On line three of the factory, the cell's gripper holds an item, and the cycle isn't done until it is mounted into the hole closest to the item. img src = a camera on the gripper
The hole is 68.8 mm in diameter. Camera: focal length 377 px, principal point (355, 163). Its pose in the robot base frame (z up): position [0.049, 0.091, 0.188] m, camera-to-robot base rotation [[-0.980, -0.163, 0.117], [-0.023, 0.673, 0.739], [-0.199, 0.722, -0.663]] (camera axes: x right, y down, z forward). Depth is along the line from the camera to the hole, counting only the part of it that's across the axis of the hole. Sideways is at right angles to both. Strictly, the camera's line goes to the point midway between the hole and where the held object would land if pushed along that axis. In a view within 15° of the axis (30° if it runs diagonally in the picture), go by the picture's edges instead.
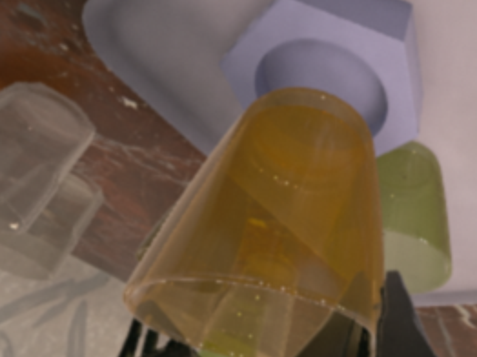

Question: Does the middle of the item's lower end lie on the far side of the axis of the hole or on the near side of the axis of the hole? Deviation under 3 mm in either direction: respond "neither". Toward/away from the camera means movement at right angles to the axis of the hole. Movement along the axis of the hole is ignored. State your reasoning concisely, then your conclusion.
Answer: Leading end at (309, 135), hole at (320, 101)
Gap along the axis ≈ 18.9 mm
Pushed straight in, it lands at (319, 110)
Its miss has a component of 8.3 px to the far side
Scale that way ≈ 1.46 px/mm
Offset = 8.3 / 1.46 = 5.7 mm
Answer: far side
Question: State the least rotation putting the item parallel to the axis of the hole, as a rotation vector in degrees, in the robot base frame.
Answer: [1, 5, 0]
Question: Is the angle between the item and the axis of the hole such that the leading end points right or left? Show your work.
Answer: Leading end at (309, 135)
50 mm back along its center line: (286, 222)
If it were straight, that would be at (274, 219)
The difference has a component of 12.4 px right
At about 2.54 px/mm, that's 12.4 / 2.54 = 4.9 mm
Its back end leans asin(4.9 / 50) = 6° that way, so its leading end points left
Answer: left
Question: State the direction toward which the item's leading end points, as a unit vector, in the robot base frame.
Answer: [0.10, -0.02, -1.00]
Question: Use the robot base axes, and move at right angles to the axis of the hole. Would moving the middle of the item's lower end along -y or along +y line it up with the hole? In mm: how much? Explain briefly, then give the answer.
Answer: Move right ≈ -1.5 mm, along [-0.94, 0.34, 0.00]
Move to the far side ≈ -5.7 mm, along [0.34, 0.94, 0.00]
y: -1.5 × 0.34 + -5.7 × 0.94 = -5.9 mm
Answer: 5.9 mm -y
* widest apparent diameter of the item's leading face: 124 px
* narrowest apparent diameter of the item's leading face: 86 px
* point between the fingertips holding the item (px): (376, 284)
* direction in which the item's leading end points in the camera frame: [0.10, -0.75, 0.65]
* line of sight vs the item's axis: 46°
